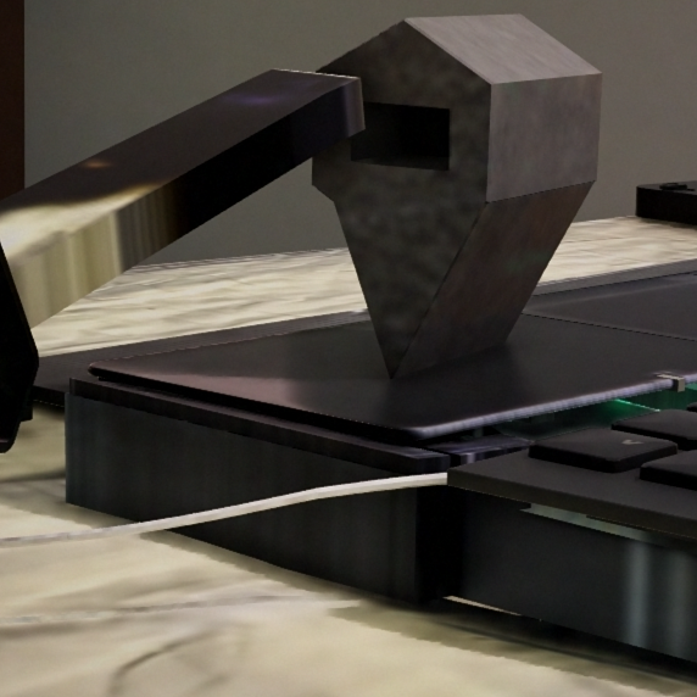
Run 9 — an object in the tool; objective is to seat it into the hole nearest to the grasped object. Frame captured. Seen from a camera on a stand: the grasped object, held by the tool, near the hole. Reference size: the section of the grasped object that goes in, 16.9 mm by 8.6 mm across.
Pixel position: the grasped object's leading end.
[319, 97]

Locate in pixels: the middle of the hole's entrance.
[399, 135]

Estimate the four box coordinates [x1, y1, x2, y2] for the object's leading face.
[271, 68, 367, 127]

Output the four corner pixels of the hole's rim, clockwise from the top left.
[350, 100], [451, 108], [448, 171], [348, 162]

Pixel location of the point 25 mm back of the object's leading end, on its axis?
[243, 137]

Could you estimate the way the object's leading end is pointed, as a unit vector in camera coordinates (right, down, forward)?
[0.42, -0.33, 0.85]

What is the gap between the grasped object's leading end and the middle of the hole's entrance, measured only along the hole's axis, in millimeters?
7.5

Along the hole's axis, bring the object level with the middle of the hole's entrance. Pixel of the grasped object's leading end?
[342, 95]

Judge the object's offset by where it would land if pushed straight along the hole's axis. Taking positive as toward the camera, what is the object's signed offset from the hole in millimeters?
-9.7 mm

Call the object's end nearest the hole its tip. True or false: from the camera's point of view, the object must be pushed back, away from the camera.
False

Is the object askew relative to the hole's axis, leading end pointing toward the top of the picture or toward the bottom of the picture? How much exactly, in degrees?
11° up

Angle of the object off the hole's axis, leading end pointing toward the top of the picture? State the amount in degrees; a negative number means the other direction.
11

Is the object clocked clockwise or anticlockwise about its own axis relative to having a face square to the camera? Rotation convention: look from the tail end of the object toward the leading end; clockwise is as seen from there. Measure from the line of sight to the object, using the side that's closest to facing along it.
Clockwise

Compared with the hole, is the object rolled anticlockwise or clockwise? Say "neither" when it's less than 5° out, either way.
neither
